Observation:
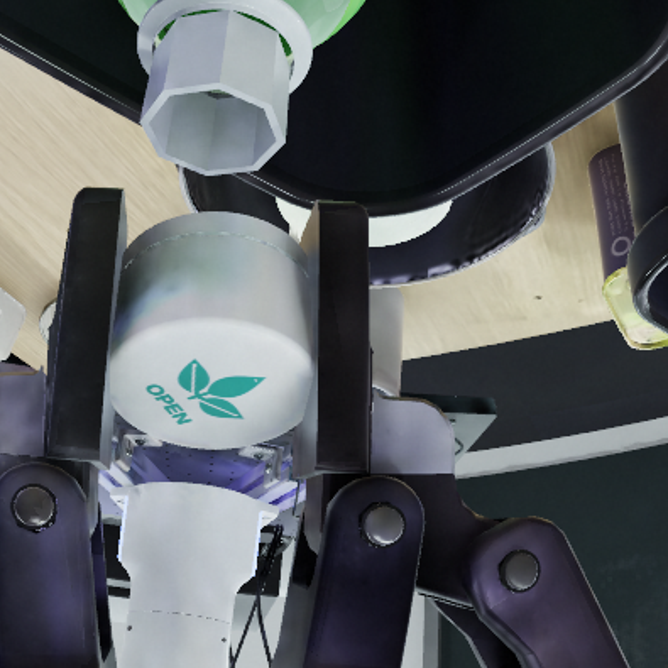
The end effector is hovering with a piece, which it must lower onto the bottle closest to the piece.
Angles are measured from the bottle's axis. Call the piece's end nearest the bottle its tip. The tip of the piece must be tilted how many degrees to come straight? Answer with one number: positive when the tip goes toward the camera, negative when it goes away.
+14°

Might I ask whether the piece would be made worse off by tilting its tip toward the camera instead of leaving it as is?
No

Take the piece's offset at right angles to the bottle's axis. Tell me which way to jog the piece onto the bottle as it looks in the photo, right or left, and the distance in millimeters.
Left, 3.4 millimeters

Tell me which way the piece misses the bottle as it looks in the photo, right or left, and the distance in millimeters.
Right, 3.4 millimeters

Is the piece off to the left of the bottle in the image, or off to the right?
It's off to the right.

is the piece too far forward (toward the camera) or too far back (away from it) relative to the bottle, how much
too far back, 2.5 mm

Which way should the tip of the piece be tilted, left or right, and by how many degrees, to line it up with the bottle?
Right, 4 degrees

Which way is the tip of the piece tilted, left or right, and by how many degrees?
Left, 4 degrees

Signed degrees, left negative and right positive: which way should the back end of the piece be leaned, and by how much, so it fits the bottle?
-4°
